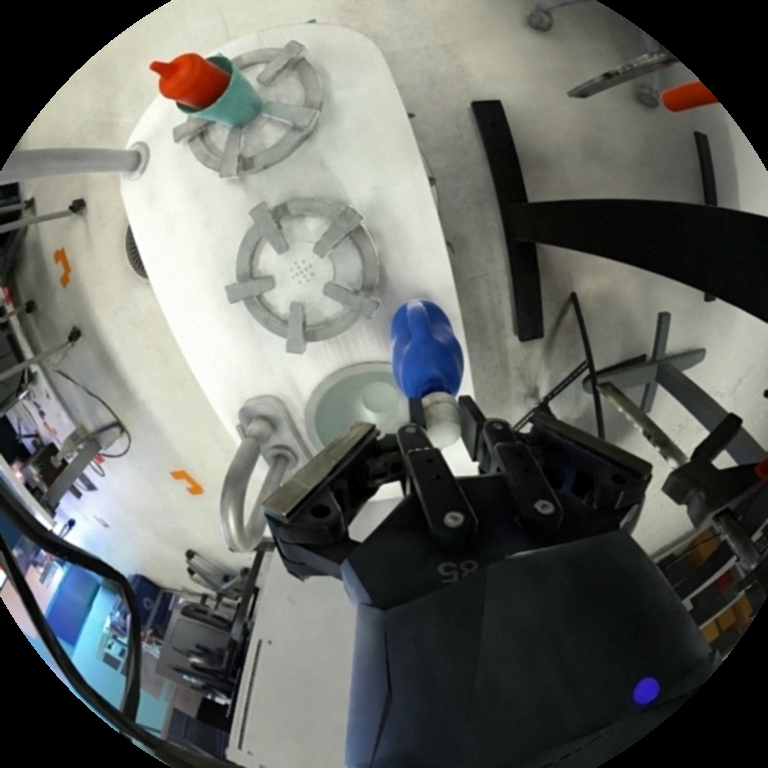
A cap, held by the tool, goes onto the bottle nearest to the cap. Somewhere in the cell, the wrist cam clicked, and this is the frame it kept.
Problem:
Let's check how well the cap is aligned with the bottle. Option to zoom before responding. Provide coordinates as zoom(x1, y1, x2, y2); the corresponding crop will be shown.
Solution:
zoom(400, 360, 500, 460)
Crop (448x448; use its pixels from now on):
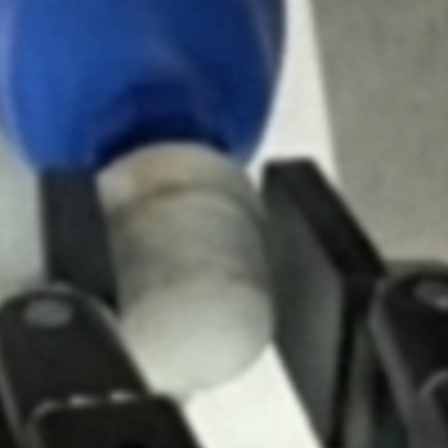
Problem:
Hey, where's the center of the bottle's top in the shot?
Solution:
(160, 172)
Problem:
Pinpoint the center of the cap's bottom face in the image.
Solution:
(169, 220)
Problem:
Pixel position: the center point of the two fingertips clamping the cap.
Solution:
(174, 231)
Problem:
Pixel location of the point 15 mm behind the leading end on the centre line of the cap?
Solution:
(185, 290)
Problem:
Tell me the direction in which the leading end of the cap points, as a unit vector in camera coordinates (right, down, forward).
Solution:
[0.01, -0.50, 0.87]
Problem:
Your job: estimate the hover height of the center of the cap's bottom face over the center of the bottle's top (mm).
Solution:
8.4
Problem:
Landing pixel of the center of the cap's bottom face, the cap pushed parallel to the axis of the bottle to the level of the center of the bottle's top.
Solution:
(161, 185)
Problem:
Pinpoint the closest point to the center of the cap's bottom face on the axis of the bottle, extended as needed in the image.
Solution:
(167, 207)
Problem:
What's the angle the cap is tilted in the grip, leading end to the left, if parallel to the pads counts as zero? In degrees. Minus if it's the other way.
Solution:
-1
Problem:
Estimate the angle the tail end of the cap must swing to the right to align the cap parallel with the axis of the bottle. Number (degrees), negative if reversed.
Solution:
-1
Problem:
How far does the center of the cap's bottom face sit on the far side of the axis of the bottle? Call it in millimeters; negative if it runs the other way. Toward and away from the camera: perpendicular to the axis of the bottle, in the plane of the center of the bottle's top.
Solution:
2.2
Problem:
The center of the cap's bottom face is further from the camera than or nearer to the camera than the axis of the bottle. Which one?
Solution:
further
